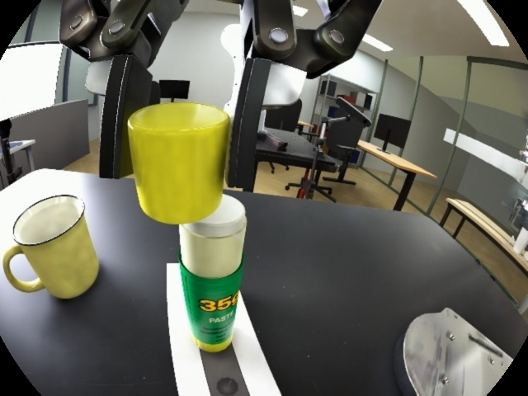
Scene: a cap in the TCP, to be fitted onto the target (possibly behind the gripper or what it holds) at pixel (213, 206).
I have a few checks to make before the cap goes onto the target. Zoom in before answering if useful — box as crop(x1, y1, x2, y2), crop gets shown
crop(70, 100, 280, 310)
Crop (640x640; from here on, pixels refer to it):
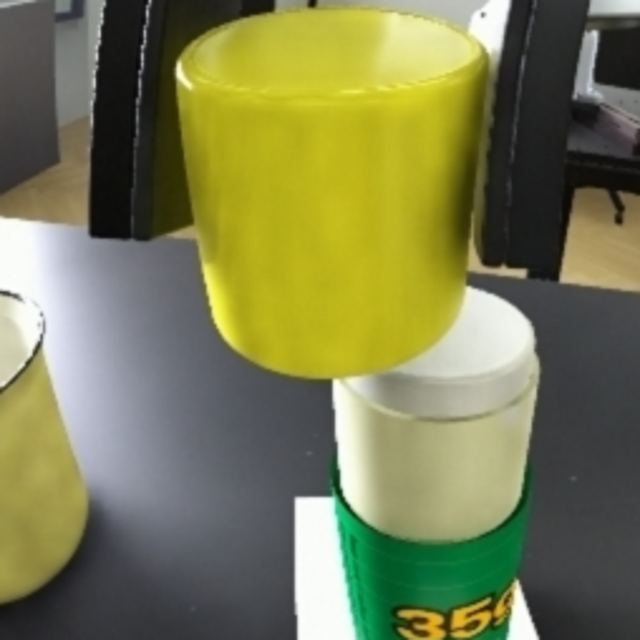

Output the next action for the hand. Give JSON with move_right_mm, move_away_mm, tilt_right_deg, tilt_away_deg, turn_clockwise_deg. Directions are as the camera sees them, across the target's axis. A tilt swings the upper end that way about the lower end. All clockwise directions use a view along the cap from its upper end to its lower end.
{"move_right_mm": 12.4, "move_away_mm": 1.5, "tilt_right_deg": 2, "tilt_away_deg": 12, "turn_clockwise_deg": 0}
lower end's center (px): (337, 284)
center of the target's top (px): (438, 323)
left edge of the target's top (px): (338, 321)
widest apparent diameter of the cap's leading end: 254 px
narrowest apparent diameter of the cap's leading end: 163 px
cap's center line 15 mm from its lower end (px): (332, 170)
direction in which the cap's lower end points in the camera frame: [-0.20, 0.77, 0.61]
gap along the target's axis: 5.8 mm
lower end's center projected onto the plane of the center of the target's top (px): (338, 327)
